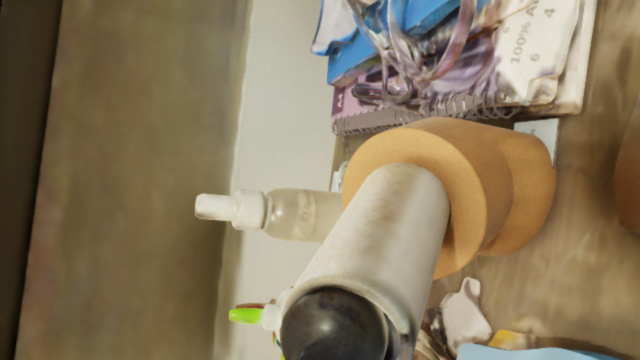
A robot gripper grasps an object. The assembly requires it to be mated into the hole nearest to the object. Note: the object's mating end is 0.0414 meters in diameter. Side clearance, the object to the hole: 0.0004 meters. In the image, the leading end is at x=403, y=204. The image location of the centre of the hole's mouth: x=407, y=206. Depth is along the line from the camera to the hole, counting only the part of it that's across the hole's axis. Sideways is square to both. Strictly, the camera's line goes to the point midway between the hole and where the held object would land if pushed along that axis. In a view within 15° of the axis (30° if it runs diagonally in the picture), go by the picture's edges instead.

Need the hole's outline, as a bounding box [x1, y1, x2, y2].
[368, 162, 450, 249]

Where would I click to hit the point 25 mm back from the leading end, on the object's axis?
x=393, y=228

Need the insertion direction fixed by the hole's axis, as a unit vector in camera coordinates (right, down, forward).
[0.57, -0.22, 0.79]

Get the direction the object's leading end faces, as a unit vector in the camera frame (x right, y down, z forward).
[0.30, -0.36, 0.88]

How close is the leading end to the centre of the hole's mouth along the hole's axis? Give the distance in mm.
8 mm

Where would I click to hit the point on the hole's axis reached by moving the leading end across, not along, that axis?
x=400, y=211

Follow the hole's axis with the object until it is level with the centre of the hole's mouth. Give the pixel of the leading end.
x=411, y=200

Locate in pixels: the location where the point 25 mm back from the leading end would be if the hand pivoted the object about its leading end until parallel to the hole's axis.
x=377, y=219

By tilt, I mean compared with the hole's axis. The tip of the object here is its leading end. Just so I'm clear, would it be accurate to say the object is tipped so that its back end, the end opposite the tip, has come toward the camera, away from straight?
Yes

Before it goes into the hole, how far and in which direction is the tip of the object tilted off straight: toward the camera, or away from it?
9.5° away from the camera

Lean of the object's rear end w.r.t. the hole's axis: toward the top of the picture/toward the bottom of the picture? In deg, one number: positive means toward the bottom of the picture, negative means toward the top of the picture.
15.2

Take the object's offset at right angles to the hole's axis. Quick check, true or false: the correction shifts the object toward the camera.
False

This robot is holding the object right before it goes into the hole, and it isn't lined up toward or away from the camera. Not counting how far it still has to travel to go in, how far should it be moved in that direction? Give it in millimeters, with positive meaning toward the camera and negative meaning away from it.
-3 mm
